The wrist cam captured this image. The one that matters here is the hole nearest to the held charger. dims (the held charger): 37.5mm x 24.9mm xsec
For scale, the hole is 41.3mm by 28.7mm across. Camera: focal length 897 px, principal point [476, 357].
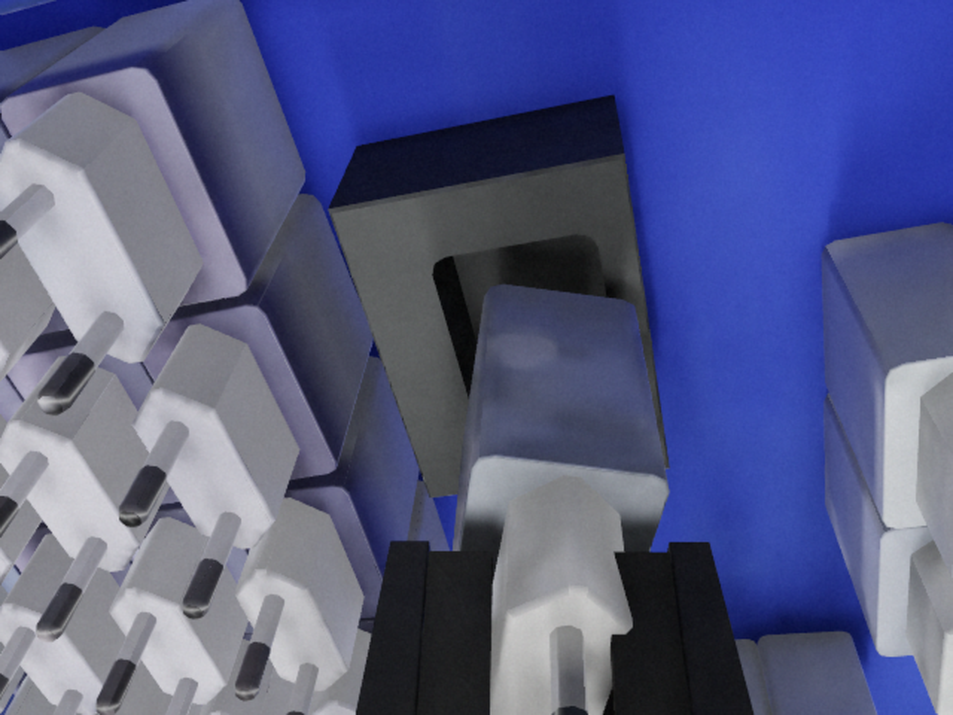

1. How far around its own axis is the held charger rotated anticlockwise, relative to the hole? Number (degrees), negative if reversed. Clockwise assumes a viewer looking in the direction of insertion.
-20
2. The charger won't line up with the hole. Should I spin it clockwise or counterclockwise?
Spin it 20° counterclockwise.
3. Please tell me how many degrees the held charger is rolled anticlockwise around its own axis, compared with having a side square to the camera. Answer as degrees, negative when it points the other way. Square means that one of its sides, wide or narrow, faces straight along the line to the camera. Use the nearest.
-11
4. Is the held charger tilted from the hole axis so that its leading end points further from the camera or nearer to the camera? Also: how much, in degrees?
0°
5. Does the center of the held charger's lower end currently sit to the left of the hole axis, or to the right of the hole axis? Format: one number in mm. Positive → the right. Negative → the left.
2.0
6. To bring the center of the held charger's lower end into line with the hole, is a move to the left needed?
yes
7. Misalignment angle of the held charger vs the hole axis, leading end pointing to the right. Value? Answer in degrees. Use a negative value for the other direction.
-1
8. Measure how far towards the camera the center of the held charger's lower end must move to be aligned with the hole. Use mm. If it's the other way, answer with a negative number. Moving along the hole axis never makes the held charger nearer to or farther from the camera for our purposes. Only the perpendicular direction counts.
1.1
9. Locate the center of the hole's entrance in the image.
[533, 345]
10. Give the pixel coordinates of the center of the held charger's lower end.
[544, 382]
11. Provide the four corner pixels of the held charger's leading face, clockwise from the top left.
[486, 279], [639, 299], [594, 472], [460, 455]
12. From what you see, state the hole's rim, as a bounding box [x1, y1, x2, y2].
[427, 231, 628, 442]
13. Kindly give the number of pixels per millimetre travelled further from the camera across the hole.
4.6
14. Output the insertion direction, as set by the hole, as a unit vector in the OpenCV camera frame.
[0.07, -0.58, 0.82]
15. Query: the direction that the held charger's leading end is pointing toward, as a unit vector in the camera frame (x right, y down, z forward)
[0.05, -0.57, 0.82]
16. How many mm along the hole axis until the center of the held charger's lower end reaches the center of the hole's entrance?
9.5 mm
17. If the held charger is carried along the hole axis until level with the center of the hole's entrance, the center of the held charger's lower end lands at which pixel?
[544, 351]
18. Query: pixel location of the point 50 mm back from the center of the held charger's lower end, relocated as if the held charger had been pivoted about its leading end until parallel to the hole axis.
[542, 618]
